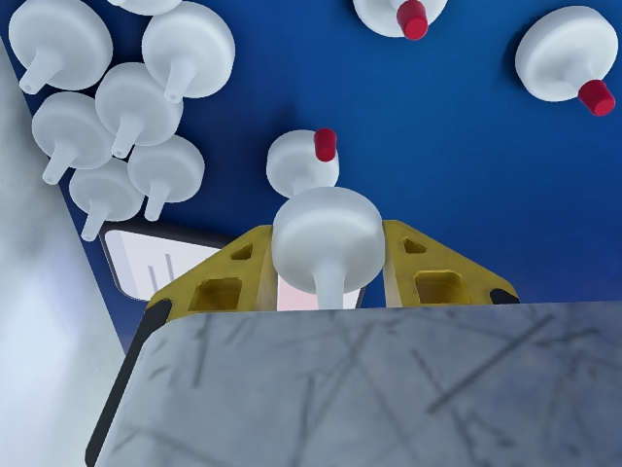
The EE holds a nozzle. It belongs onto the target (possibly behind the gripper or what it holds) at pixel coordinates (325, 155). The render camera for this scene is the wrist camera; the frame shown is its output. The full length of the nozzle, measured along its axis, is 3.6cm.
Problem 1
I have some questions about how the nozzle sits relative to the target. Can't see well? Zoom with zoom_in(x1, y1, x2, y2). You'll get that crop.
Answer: zoom_in(240, 110, 470, 340)
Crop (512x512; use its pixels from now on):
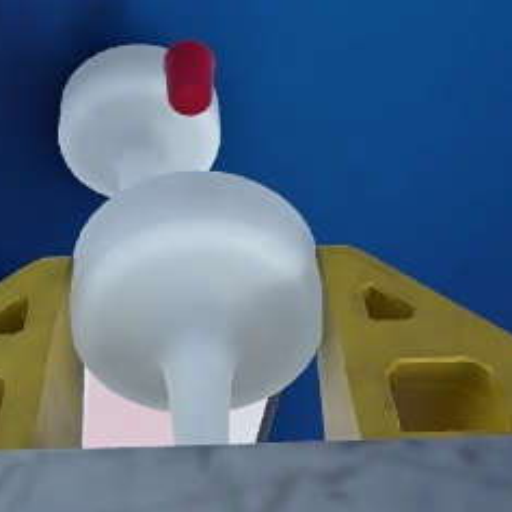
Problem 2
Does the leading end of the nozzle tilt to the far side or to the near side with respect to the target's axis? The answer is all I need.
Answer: far side
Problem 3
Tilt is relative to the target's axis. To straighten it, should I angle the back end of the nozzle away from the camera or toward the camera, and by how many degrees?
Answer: Away from the camera, 8 degrees
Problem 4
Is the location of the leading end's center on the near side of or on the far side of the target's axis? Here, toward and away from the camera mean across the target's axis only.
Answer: near side
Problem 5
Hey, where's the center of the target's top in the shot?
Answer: x=190, y=101
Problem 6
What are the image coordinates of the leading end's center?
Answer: x=195, y=272
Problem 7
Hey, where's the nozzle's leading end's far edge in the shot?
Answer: x=197, y=361
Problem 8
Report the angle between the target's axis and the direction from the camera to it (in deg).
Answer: 38 degrees
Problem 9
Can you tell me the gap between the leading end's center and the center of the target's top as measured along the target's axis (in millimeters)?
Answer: 38 mm
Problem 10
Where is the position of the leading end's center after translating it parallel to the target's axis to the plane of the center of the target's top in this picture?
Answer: x=189, y=94
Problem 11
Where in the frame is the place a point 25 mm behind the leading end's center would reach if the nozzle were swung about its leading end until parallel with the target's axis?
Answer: x=199, y=431
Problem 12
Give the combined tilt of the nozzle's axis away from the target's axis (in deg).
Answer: 8 degrees
